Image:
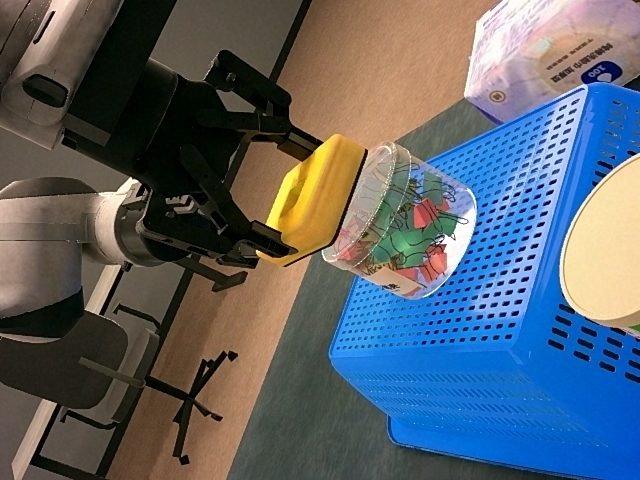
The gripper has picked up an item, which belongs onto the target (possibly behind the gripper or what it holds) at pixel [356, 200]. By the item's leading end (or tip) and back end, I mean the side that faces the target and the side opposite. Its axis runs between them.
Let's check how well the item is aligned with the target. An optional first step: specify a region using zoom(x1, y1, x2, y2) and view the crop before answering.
zoom(270, 60, 540, 330)
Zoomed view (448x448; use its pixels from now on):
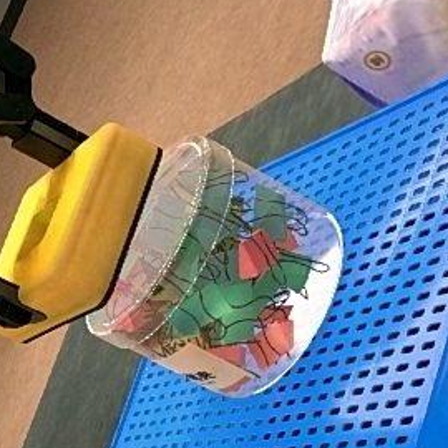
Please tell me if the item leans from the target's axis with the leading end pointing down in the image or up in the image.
Up
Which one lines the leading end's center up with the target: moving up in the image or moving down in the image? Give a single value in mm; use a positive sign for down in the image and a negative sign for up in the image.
-18.5
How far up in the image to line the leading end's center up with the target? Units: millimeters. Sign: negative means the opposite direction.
18.5
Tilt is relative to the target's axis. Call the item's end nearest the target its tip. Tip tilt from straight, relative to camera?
3° toward the camera.
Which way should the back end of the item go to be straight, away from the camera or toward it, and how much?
Toward the camera, 3 degrees.
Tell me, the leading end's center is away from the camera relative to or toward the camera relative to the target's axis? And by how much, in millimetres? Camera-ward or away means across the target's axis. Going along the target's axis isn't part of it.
Can't tell exactly from this view: probably between 7.0 mm toward and 3.0 mm away. I'd look again from closer, or from another side.
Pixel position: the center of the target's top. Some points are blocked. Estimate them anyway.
(144, 233)
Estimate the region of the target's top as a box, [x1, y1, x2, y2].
[85, 132, 209, 336]
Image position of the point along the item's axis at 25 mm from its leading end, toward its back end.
(37, 228)
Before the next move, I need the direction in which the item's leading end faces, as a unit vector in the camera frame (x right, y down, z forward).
[0.88, 0.41, 0.25]
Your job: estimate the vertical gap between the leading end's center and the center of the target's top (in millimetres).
19.4 mm
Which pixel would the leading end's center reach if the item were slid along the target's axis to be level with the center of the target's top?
(127, 272)
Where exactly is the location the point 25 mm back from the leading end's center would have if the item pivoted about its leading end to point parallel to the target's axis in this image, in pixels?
(38, 226)
